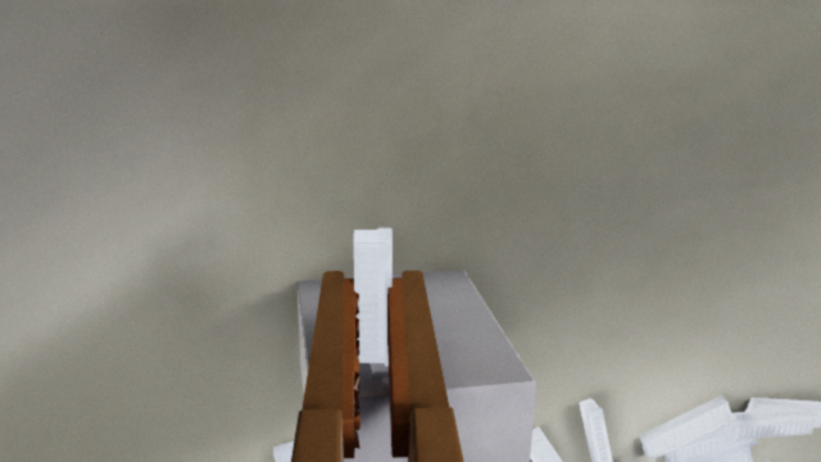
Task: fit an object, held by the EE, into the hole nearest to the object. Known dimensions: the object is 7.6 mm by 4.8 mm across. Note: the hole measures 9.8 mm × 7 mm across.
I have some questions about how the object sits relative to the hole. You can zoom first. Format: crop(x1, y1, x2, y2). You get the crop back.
crop(270, 210, 470, 410)
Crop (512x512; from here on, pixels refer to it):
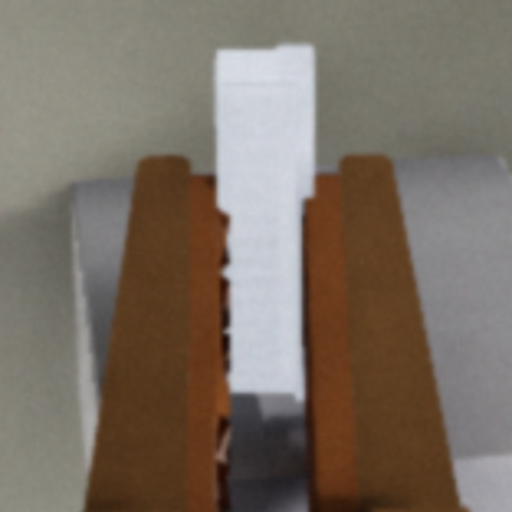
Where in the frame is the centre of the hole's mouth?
(318, 406)
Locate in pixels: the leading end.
(266, 384)
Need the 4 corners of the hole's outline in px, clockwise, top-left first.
(256, 390), (367, 380), (383, 423), (267, 433)
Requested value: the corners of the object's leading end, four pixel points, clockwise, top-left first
(222, 367), (310, 366), (311, 401), (220, 402)
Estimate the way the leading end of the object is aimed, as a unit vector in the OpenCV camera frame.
[-0.02, 0.88, 0.47]
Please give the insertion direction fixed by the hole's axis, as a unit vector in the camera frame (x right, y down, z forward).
[-0.01, 0.94, 0.35]
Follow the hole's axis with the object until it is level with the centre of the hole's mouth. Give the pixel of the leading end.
(266, 405)
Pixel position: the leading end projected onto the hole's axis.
(319, 385)
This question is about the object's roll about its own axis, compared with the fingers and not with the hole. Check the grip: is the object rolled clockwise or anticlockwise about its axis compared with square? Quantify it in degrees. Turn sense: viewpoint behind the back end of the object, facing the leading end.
clockwise, 1°
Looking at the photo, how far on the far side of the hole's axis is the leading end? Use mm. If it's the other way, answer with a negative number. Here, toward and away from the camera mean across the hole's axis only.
0
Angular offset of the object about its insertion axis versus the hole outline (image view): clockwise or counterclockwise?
clockwise
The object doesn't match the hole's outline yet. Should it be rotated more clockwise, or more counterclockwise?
It should be rotated more counterclockwise.
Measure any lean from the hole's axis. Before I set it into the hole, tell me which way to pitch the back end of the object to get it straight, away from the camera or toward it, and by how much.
Away from the camera by 7°
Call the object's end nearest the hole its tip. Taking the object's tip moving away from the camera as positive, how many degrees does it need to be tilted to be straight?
-7°
